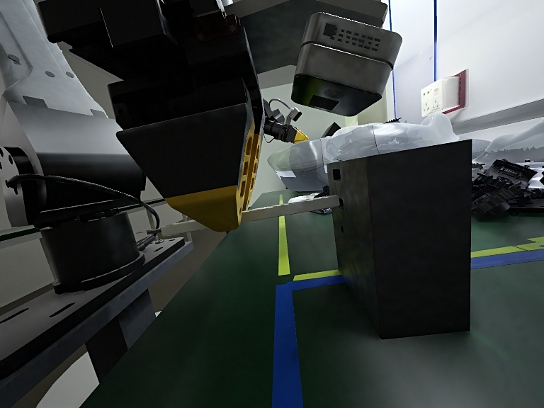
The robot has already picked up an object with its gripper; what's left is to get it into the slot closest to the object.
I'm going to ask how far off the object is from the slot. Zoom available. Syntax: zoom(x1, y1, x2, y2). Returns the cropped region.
zoom(230, 150, 360, 280)
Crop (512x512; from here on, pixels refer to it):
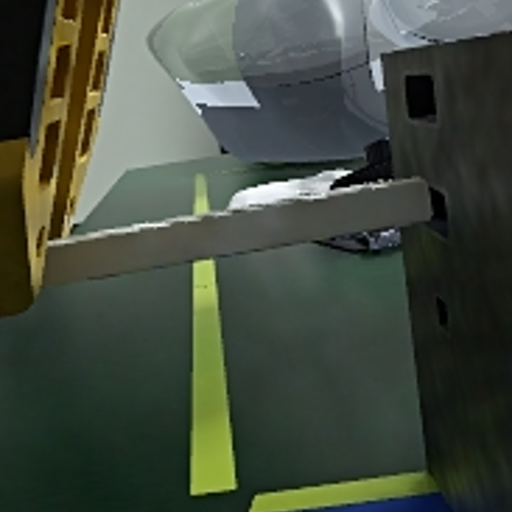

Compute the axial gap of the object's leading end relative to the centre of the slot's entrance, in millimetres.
2.8

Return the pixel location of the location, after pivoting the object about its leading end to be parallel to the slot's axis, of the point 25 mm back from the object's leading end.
(267, 220)

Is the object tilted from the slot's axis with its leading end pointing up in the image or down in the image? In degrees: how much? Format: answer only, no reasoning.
1 deg up

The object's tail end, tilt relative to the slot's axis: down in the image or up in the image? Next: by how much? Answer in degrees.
1 deg down

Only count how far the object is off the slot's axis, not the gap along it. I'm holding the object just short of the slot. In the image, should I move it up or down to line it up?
down

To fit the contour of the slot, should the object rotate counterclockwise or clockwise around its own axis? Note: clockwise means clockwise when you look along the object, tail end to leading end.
clockwise

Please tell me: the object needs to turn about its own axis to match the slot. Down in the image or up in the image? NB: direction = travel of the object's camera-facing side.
down

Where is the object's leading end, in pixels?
(419, 197)

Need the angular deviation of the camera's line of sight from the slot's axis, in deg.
74

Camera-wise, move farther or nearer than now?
Farther

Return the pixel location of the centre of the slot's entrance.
(431, 208)

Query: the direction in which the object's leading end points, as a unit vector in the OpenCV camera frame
[0.98, -0.18, -0.08]

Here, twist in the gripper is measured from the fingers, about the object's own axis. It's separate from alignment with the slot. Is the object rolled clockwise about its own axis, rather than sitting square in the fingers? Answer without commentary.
no
